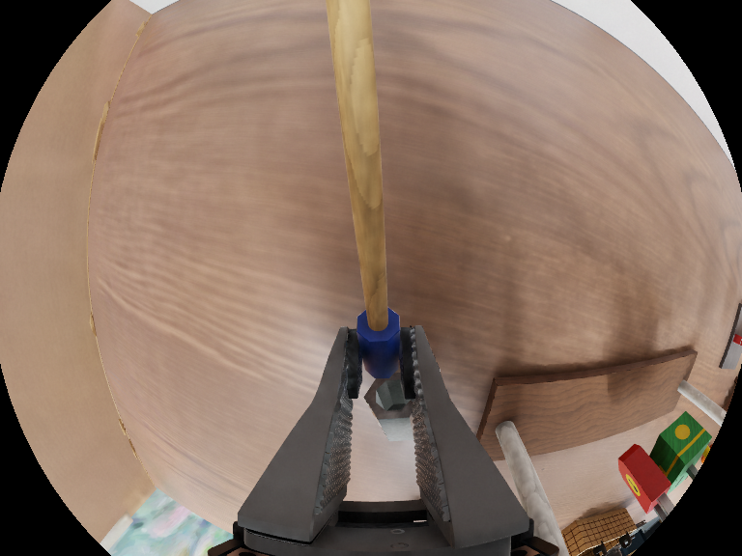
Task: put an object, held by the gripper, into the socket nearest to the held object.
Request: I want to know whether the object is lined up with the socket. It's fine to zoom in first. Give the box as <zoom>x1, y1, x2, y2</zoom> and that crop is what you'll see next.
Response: <zoom>290, 270, 450, 430</zoom>
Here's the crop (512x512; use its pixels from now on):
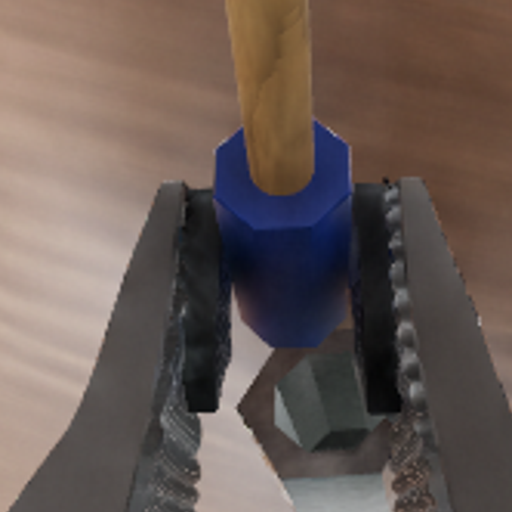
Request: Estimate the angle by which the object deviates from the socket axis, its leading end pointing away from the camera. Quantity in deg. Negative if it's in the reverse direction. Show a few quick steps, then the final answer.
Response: Leading end at (293, 301)
50 mm back along its center line: (274, 87)
If it were straight, that would be at (217, 44)
The difference has a component of 51.7 px toward the camera
At about 6.85 px/mm, that's 51.7 / 6.85 = 7.5 mm
Its back end leans asin(7.5 / 50) = 9° that way, so its leading end points away from the camera
So: 9
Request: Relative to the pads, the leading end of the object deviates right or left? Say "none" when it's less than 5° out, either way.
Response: none
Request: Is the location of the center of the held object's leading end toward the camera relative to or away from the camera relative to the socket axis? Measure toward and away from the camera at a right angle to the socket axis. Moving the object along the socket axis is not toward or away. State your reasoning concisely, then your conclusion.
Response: Leading end at (293, 301), socket at (329, 400)
Gap along the axis ≈ 13.5 mm
Pushed straight in, it lands at (306, 343)
Its miss has a component of 61.2 px away from the camera
Scale that way ≈ 5.7 px/mm
Offset = 61.2 / 5.7 = 10.7 mm
So: away
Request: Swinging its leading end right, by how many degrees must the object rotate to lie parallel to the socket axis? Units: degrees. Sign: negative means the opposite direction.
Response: 5
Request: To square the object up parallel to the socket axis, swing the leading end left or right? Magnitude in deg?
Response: right, 5°
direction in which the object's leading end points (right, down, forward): [0.07, 0.67, 0.74]
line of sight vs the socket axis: 25°
